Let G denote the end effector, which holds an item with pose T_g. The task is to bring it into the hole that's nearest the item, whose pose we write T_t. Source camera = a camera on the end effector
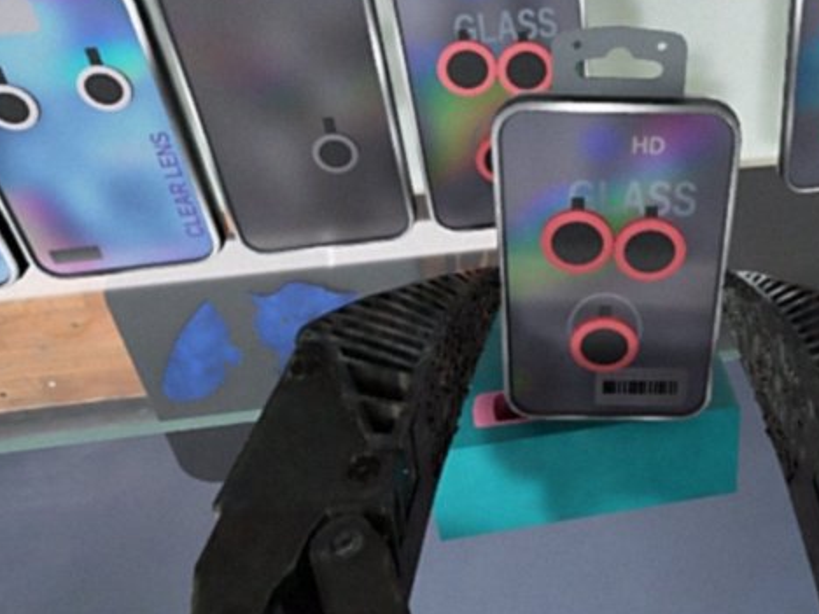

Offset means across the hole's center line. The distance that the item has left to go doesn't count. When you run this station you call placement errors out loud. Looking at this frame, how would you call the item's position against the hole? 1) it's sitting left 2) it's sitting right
2
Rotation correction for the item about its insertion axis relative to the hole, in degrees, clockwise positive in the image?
-7
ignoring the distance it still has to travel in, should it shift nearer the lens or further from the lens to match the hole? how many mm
further from the lens, 11.1 mm
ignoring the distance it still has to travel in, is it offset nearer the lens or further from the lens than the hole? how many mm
nearer the lens, 11.1 mm
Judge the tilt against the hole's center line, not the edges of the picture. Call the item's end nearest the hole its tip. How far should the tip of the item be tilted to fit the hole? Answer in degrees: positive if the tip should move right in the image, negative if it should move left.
+5°
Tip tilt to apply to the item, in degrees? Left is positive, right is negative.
-5°
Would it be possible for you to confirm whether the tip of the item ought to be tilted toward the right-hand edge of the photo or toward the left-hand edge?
It ought to be tilted toward the right-hand edge.
